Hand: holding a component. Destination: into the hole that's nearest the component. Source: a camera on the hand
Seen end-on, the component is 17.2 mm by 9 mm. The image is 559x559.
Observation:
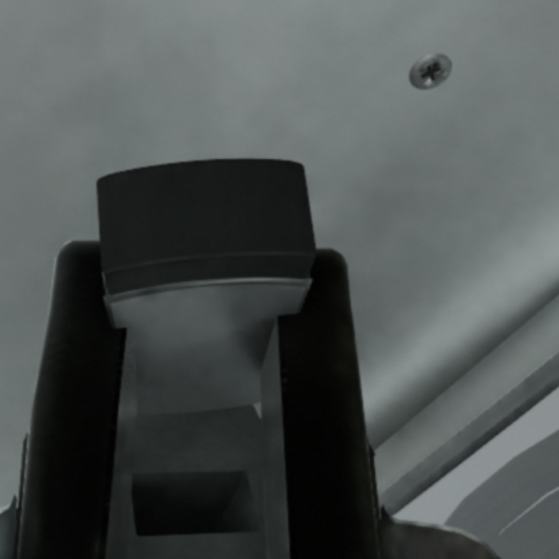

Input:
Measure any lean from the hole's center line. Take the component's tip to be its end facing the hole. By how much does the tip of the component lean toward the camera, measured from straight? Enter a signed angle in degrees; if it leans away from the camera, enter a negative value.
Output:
-27°
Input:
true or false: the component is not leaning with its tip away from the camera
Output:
false
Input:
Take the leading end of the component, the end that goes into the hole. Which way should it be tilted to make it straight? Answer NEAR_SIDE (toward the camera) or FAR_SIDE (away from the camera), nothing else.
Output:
NEAR_SIDE
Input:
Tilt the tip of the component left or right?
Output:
Left
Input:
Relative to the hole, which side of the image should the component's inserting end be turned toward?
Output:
Left
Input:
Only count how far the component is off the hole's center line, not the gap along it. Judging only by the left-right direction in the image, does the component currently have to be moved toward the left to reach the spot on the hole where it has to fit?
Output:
No
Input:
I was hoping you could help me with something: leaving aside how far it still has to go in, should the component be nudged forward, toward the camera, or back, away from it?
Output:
forward
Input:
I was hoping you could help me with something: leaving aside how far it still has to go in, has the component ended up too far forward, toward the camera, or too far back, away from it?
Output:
back
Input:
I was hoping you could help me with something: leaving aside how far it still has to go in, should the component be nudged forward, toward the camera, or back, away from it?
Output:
forward
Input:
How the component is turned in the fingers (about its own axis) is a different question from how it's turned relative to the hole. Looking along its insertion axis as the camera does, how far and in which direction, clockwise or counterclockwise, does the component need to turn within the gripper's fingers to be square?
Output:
It needs to turn 7° clockwise in the fingers.
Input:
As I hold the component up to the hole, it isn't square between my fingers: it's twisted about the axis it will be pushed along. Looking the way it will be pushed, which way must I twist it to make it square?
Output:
Clockwise
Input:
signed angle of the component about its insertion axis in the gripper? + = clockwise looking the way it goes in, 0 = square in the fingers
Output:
-7°
